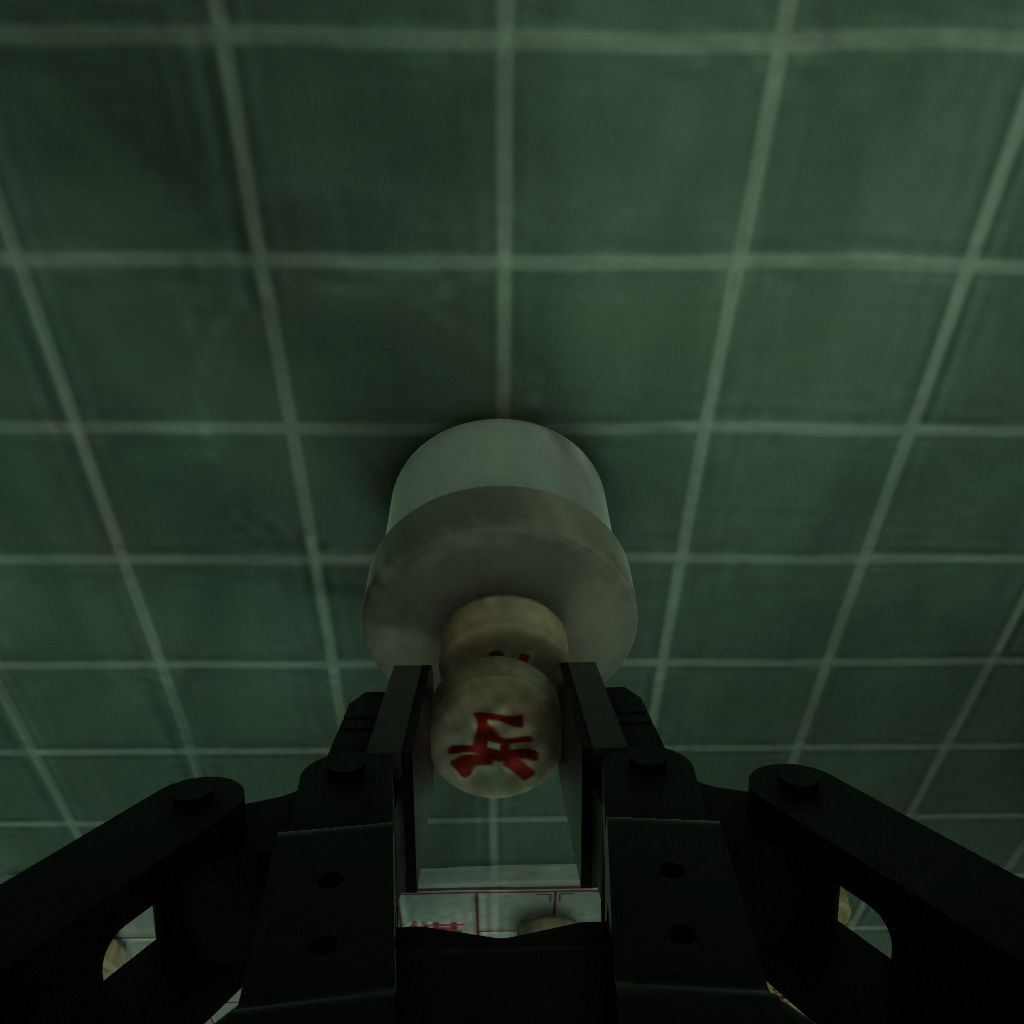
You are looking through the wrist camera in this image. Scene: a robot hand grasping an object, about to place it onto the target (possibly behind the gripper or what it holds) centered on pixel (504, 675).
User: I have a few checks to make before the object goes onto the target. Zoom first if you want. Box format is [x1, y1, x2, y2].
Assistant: [380, 610, 620, 850]
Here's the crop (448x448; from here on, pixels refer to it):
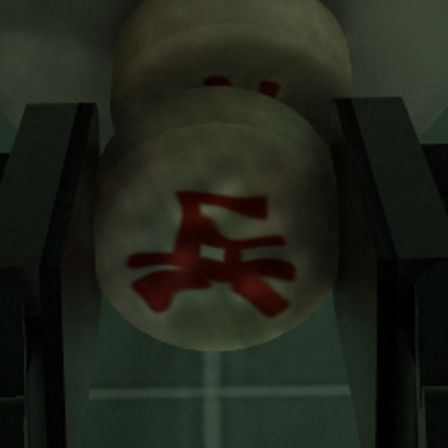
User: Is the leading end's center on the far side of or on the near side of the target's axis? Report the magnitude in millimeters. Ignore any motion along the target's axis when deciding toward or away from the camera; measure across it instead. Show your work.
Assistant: Leading end at (215, 191), target at (232, 121)
Gap along the axis ≈ 5.2 mm
Pushed straight on, it lands at (215, 151)
Its miss has a component of 29.2 px to the far side
Scale that way ≈ 6.54 px/mm
Offset = 29.2 / 6.54 = 4.5 mm
Final answer: 4.5 mm to the far side
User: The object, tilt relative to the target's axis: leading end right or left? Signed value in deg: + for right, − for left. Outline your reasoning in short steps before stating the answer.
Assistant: Leading end at (215, 191)
10 mm back along its center line: (216, 247)
If it were straight, that would be at (216, 273)
The difference has a component of 1.0 px right
At about 10.46 px/mm, that's 1.0 / 10.46 = 0.1 mm
Its back end leans asin(0.1 / 10) = 1° that way, so its leading end points left
Final answer: -1
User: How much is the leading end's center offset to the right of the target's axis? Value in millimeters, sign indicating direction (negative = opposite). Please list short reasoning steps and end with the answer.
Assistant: Leading end at (215, 191), target at (232, 121)
Gap along the axis ≈ 5.2 mm
Pushed straight on, it lands at (215, 151)
Its miss has a component of 17.2 px left
Scale that way ≈ 9.7 px/mm
Offset = 17.2 / 9.7 = 1.8 mm
Final answer: -1.8
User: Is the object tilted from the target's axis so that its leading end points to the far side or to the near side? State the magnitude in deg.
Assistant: 19° to the far side
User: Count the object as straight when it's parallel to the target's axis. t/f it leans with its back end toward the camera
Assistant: true
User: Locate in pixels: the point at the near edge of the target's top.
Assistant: (231, 34)
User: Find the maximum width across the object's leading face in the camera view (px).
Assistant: 247
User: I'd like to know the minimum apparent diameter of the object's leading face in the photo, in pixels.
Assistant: 215
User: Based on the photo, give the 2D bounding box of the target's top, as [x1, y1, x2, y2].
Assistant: [110, 35, 351, 199]
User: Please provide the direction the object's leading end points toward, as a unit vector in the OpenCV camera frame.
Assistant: [-0.03, -0.31, 0.95]
